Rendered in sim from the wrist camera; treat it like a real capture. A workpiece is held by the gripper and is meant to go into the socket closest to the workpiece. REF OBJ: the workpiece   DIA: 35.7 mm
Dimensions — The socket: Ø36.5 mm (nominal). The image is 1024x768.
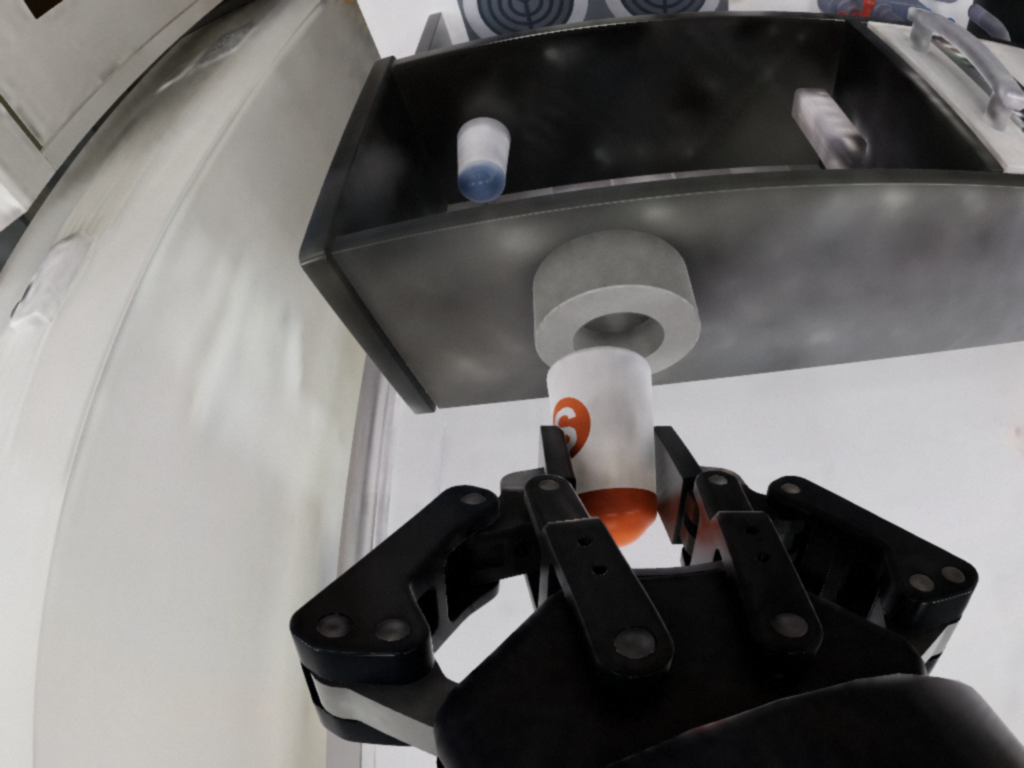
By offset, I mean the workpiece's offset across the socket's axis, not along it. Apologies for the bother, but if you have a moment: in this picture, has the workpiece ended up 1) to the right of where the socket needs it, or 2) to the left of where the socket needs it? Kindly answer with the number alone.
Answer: 2
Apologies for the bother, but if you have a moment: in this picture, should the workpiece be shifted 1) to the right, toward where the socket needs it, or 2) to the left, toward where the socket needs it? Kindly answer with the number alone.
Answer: 1
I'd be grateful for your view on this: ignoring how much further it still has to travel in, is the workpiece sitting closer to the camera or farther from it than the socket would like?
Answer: closer
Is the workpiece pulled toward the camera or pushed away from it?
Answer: pulled
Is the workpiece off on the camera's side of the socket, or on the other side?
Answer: the camera's side
